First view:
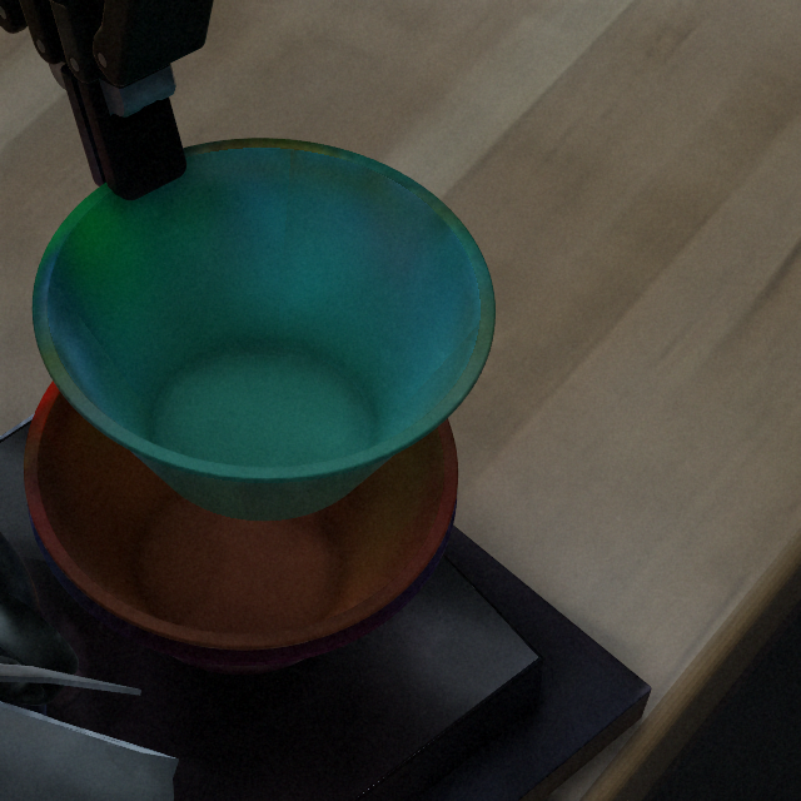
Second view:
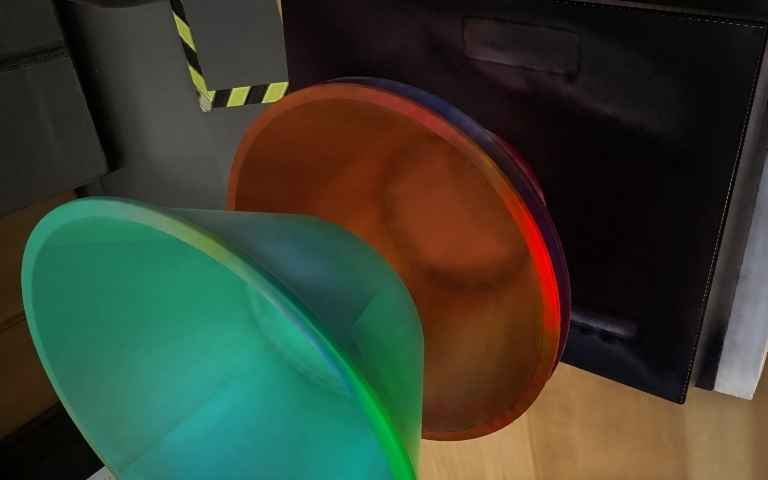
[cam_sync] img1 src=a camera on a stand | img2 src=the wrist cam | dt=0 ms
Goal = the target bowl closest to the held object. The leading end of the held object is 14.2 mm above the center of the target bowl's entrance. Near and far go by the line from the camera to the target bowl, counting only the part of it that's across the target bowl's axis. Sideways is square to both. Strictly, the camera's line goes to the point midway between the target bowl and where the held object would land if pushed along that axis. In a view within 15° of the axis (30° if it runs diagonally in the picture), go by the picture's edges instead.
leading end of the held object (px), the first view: (262, 434)
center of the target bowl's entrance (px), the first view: (242, 463)
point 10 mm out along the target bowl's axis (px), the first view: (242, 442)
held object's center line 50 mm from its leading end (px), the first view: (265, 312)
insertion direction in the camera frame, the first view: [-0.06, 0.60, 0.80]
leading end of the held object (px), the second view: (331, 308)
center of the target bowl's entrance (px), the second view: (369, 278)
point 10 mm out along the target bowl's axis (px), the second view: (349, 294)
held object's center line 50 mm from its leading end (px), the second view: (216, 418)
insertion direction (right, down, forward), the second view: [0.55, -0.42, 0.72]
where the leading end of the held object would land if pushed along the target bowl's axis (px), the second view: (359, 285)
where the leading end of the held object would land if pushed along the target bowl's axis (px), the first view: (261, 465)
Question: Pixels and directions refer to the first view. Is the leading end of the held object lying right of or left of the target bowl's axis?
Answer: right
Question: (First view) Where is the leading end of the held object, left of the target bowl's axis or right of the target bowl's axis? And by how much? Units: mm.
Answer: right, 5.4 mm
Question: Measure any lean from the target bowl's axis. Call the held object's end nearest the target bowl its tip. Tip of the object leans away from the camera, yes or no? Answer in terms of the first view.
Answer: No
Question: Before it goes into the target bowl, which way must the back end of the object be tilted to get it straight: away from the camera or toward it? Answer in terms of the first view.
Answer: The back end must be tilted 3° toward the camera.
